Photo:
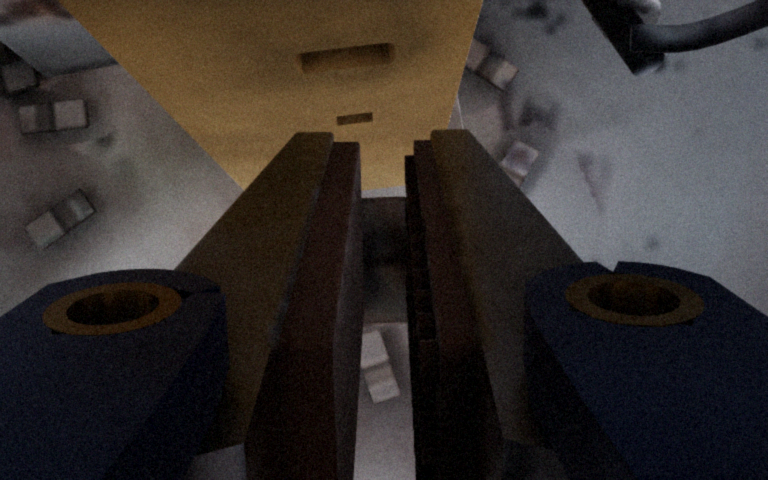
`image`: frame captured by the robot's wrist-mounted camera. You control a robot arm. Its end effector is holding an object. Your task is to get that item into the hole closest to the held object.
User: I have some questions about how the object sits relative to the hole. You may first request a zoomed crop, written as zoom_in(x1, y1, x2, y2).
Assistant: zoom_in(100, 0, 560, 460)
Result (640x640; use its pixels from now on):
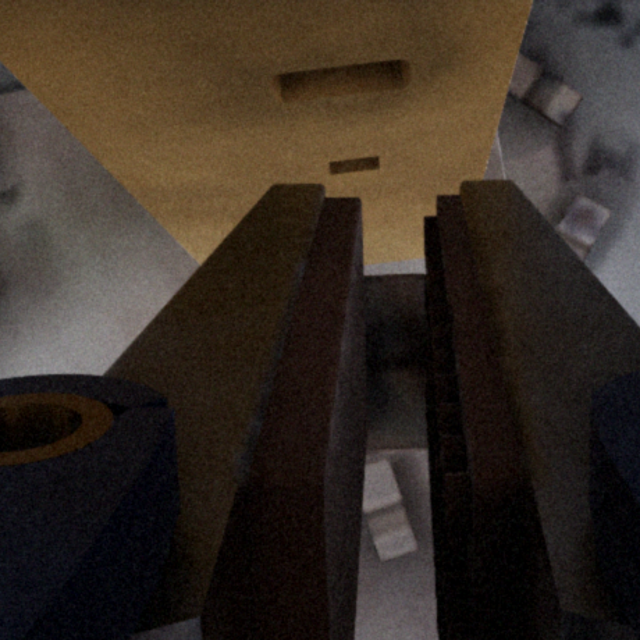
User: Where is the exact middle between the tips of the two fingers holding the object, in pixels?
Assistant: (394, 320)
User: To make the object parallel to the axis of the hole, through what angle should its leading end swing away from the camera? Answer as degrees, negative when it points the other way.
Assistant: -0.8
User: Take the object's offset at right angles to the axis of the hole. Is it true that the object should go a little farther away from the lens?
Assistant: No
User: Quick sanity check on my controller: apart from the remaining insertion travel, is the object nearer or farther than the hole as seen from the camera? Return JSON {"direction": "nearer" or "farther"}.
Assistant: {"direction": "farther"}
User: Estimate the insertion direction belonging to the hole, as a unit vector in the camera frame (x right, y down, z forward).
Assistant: [-0.12, -0.99, 0.11]
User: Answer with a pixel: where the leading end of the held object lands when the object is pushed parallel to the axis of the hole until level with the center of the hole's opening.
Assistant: (367, 89)
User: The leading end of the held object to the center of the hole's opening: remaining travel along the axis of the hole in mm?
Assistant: 17.0 mm
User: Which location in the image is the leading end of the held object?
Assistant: (391, 275)
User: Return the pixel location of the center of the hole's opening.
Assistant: (340, 81)
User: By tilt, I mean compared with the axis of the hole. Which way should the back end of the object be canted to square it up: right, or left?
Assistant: It should be canted right.
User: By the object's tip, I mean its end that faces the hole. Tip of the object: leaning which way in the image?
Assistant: Right
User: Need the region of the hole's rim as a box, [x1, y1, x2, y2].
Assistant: [265, 57, 412, 104]
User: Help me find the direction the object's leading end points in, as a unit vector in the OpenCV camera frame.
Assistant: [-0.04, -0.99, 0.13]
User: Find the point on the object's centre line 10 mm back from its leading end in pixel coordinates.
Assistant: (395, 389)
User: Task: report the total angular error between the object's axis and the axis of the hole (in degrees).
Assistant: 4.9
